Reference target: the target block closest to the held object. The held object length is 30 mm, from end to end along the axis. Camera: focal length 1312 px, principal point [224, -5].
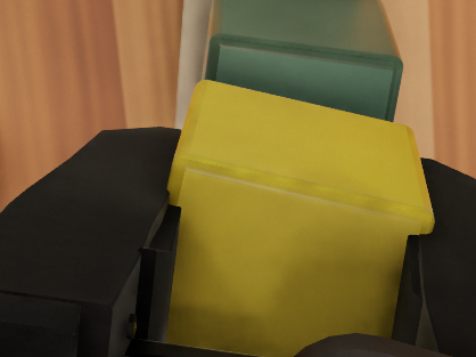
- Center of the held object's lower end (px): [282, 199]
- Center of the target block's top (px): [293, 140]
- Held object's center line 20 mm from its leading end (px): [279, 262]
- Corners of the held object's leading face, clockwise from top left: [197, 74], [416, 124], [364, 320], [153, 271]
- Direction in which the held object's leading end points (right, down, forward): [0.06, -0.22, 0.97]
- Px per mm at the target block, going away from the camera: 6.4
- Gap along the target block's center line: 19.7 mm
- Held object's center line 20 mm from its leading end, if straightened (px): [287, 275]
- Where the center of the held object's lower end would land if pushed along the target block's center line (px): [278, 139]

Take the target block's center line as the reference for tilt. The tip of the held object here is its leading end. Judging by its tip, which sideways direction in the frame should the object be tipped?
Left

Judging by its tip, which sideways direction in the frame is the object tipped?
Right

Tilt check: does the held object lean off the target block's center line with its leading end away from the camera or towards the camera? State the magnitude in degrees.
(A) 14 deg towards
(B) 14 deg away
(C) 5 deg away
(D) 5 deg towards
C

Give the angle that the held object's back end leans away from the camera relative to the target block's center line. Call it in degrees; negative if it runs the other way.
-5

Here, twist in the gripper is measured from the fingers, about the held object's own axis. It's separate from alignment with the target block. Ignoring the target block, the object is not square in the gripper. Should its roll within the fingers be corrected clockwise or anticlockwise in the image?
Anticlockwise

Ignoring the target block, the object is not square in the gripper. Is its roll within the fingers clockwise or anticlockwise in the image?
Clockwise

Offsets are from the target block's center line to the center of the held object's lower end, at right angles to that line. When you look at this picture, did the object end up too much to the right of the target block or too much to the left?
left

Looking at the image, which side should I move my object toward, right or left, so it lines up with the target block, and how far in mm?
Right, 2.1 mm

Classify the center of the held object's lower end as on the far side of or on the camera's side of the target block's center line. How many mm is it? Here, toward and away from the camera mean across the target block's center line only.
0.3 mm to the camera's side

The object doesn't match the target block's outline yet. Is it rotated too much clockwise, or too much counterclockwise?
It's rotated too much clockwise.

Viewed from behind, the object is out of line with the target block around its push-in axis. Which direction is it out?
Clockwise
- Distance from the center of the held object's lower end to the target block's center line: 2.2 mm
